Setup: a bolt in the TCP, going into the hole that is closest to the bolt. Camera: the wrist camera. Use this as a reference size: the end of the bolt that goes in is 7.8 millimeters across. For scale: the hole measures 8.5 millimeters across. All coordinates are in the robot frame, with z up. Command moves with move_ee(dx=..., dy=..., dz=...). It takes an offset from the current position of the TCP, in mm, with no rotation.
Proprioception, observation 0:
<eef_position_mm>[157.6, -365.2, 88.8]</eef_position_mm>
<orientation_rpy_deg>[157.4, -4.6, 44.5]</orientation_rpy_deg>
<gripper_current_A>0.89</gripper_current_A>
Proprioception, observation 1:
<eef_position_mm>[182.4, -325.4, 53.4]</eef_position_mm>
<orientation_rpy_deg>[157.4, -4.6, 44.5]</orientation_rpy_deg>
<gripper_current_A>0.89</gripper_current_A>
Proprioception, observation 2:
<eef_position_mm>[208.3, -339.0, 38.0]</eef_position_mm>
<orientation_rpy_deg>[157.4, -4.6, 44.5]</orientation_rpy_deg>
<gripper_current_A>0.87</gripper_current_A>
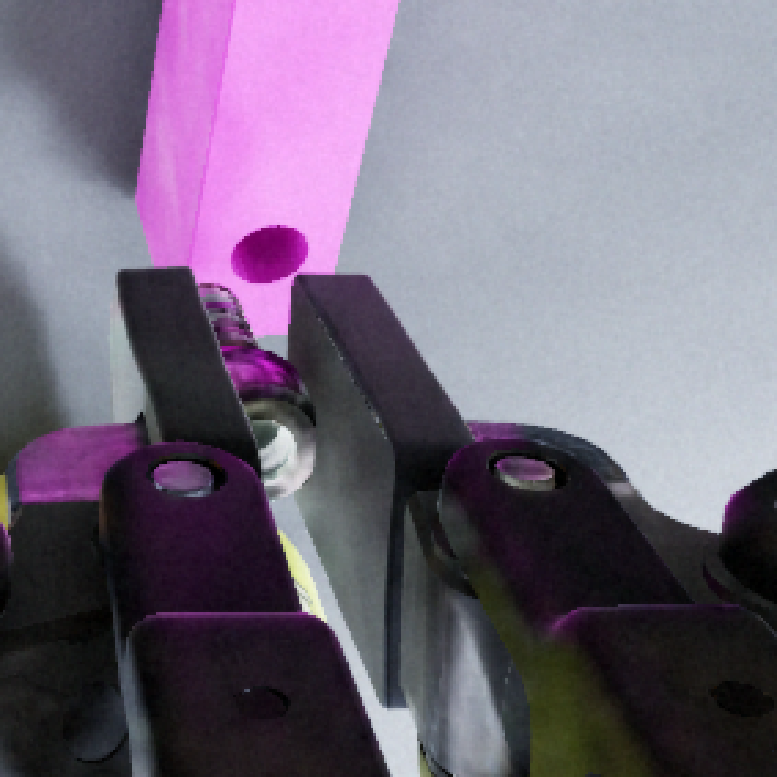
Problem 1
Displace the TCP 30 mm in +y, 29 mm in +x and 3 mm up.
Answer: move_ee(dx=29.0, dy=30.0, dz=3.0)
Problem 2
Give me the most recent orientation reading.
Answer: [157.4, -4.6, 44.5]
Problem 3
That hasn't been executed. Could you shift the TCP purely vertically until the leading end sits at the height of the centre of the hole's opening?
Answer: move_ee(dx=0.0, dy=0.0, dz=-5.1)
